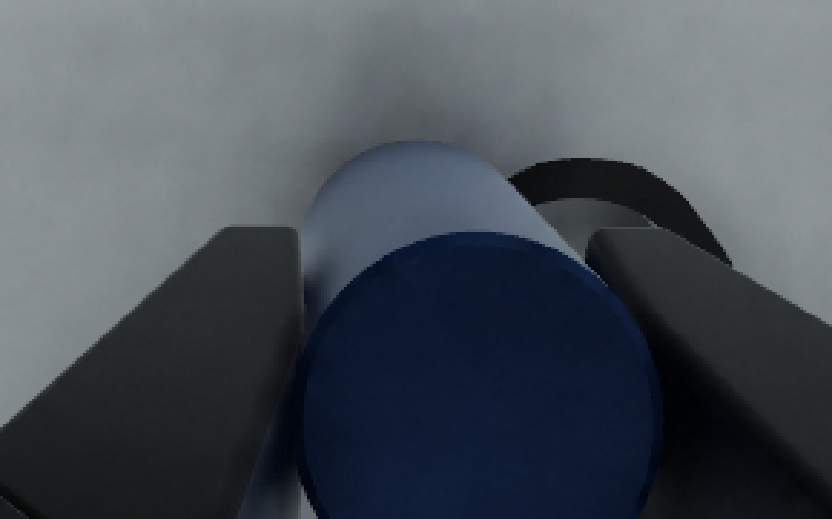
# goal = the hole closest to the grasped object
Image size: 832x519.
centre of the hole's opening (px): (579, 327)
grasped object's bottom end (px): (417, 259)
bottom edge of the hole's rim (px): (580, 458)
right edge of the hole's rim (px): (708, 327)
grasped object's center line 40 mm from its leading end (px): (460, 372)
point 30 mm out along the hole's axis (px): (660, 426)
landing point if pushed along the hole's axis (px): (416, 259)
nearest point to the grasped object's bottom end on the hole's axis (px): (580, 327)
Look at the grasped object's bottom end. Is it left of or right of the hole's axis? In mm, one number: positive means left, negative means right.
10.8
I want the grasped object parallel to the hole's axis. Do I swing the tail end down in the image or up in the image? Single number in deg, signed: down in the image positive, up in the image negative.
0
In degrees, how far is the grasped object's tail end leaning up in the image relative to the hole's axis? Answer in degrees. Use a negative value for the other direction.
0
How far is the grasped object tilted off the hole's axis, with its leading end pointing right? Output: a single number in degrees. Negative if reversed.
1
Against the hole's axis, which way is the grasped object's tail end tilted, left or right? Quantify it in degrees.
left, 1°
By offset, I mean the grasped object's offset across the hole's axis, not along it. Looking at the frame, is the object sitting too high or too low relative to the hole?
Too high
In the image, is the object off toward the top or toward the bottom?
Top
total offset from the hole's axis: 11.8 mm
